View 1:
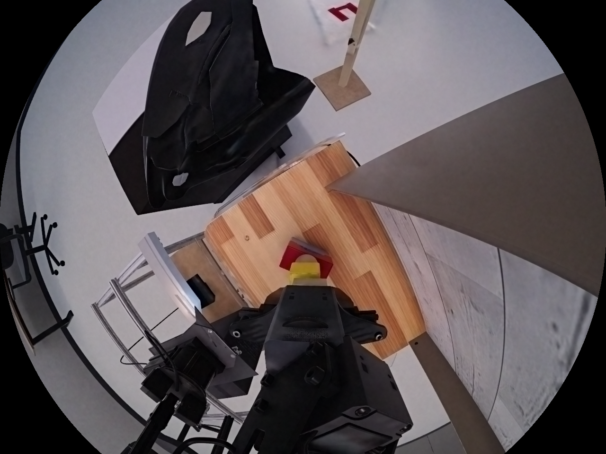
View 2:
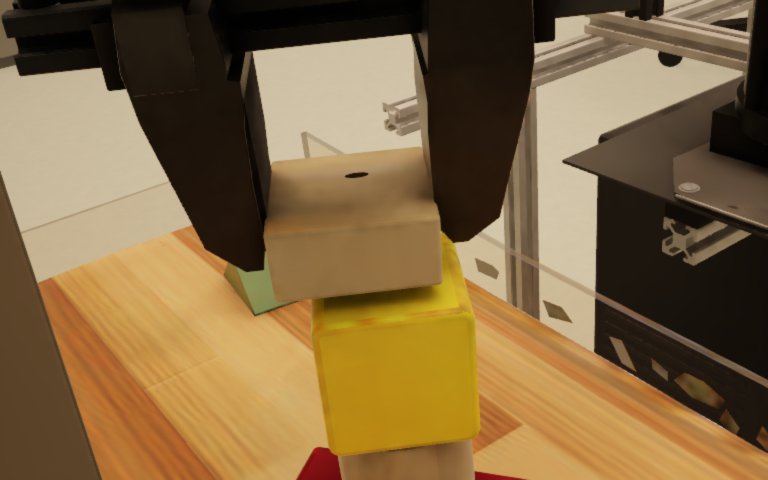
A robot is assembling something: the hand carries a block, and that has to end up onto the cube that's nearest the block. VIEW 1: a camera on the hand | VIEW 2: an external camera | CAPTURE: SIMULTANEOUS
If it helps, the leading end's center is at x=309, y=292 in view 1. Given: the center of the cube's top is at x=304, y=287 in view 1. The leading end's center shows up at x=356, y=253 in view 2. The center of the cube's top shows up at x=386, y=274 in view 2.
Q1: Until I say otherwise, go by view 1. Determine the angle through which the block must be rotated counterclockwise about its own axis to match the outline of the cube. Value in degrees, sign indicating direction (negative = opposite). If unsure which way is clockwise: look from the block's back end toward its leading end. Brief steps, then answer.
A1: Across its leading end, its midline runs from x=293, y=292 to x=325, y=292
Matched to the cube, that would run from x=293, y=292 to x=325, y=292
So it's rolled about 0°
So: 0

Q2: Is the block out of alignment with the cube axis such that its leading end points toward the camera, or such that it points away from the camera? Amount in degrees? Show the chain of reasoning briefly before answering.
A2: If it were straight, the block would be seen about 28° from end-on
It's seen about 27° from end-on
Its back end leans 28 - 27 = 1° toward the camera, so its leading end points away from the camera
So: away, 1°

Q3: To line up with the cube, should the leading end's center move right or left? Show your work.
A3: Leading end at x=309, y=292, cube at x=304, y=287
Gap along the axis ≈ 3.4 mm
Pushed straight on, it lands at x=309, y=290
Its miss has a component of 5.6 px right
Scale that way ≈ 1.07 px/mm
Offset = 5.6 / 1.07 = 5.2 mm
So: left

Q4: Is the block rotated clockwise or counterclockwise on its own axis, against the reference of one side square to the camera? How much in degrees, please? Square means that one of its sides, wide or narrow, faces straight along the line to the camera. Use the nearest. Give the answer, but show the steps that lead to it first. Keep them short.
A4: Across its leading end, its midline runs from x=293, y=292 to x=325, y=292
Square to the camera, that would run from x=293, y=291 to x=325, y=292
So it's rolled about 1° counterclockwise
So: counterclockwise, 1°

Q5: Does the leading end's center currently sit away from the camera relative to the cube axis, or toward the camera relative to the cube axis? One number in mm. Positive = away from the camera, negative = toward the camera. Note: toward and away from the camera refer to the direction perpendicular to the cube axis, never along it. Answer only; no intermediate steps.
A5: +3.1

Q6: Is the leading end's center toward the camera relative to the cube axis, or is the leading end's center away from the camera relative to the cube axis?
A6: away
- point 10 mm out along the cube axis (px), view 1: x=303, y=292
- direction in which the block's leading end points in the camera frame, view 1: [0.04, -0.15, 0.99]
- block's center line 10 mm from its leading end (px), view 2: x=350, y=206
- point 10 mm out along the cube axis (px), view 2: x=381, y=227
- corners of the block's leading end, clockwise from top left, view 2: x=281, y=224, x=426, y=208, x=443, y=286, x=275, y=305
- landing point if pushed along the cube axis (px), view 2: x=358, y=268
